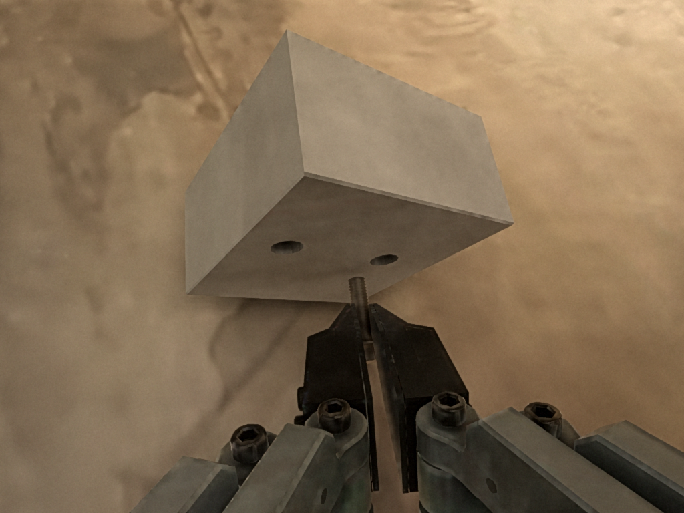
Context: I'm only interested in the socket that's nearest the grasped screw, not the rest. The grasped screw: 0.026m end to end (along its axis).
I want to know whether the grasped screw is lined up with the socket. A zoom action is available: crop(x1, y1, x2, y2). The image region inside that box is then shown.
crop(260, 220, 420, 380)
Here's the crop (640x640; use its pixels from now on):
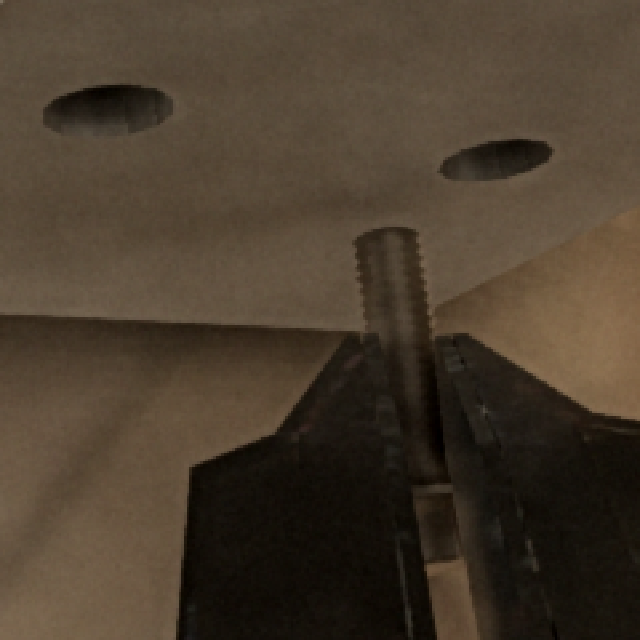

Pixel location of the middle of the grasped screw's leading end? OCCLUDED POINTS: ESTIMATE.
(386, 235)

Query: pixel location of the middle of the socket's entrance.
(495, 161)

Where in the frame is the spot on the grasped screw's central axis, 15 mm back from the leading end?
(412, 419)

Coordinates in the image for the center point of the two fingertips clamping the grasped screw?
(404, 359)

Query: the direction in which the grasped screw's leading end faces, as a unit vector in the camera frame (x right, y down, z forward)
[-0.13, -0.93, 0.35]

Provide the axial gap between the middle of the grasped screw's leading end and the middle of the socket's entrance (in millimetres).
3.6

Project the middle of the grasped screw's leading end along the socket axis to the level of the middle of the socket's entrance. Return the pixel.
(379, 193)

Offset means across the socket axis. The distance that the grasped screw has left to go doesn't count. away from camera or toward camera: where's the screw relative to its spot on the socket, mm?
away from camera, 3.0 mm

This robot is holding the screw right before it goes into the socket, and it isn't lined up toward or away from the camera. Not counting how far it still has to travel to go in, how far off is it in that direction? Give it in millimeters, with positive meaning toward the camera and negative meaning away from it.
-3.0 mm

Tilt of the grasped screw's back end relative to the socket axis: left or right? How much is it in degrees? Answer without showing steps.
1 degree left

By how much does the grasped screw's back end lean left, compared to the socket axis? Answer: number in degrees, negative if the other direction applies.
1

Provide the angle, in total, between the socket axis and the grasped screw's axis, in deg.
1
